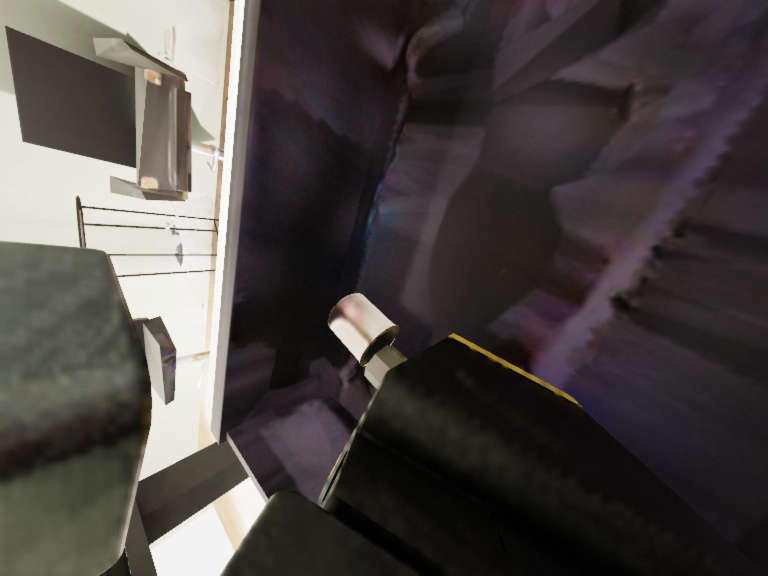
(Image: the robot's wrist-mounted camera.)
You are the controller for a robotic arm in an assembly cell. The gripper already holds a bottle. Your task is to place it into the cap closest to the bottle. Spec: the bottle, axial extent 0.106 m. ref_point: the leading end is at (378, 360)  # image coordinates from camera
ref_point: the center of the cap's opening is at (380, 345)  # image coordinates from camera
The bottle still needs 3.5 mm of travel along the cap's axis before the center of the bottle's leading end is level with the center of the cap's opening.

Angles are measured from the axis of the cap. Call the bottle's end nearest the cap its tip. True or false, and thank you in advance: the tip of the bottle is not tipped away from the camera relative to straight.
False

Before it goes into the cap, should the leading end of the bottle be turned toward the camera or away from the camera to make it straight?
toward

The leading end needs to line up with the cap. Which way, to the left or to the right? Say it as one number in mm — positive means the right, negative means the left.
4.7

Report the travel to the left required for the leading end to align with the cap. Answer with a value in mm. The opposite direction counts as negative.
-4.7

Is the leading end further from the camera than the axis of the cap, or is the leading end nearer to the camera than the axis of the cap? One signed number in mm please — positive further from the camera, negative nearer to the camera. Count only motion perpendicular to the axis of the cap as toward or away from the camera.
1.6

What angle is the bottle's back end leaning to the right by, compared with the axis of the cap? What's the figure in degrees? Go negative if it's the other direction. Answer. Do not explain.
2

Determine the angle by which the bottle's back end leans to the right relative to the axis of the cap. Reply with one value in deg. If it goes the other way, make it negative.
2

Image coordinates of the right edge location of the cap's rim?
(395, 330)

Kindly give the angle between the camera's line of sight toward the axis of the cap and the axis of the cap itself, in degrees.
72°

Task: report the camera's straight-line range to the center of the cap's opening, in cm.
11.0 cm

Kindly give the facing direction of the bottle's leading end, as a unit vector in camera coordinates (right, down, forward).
[-0.68, -0.52, 0.51]

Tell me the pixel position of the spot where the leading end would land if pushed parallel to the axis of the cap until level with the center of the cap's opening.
(373, 354)
